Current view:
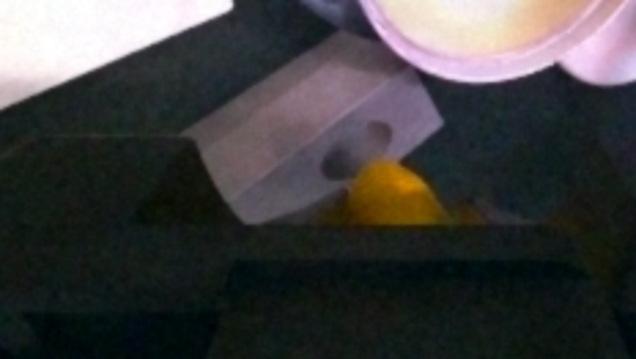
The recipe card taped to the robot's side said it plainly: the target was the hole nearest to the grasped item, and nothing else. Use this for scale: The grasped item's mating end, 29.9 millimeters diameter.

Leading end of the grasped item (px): (373, 163)
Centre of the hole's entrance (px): (358, 151)
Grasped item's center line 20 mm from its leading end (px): (390, 217)
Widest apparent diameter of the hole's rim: 83 px
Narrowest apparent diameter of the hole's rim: 42 px
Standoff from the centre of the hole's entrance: 9.7 mm
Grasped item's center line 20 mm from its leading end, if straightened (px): (401, 211)
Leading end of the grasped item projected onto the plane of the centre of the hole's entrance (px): (362, 143)
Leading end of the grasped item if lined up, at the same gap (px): (369, 171)
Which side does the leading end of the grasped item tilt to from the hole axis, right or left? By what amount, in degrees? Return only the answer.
Right, 12°
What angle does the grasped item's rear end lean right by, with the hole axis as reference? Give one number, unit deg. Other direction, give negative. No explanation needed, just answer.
-12
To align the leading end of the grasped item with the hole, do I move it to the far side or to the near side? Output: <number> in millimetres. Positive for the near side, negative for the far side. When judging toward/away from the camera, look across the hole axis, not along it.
-2.8
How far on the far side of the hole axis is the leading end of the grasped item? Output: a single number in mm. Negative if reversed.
-2.8
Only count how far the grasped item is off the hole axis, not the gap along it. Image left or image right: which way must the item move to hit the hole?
Image left
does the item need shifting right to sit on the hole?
no
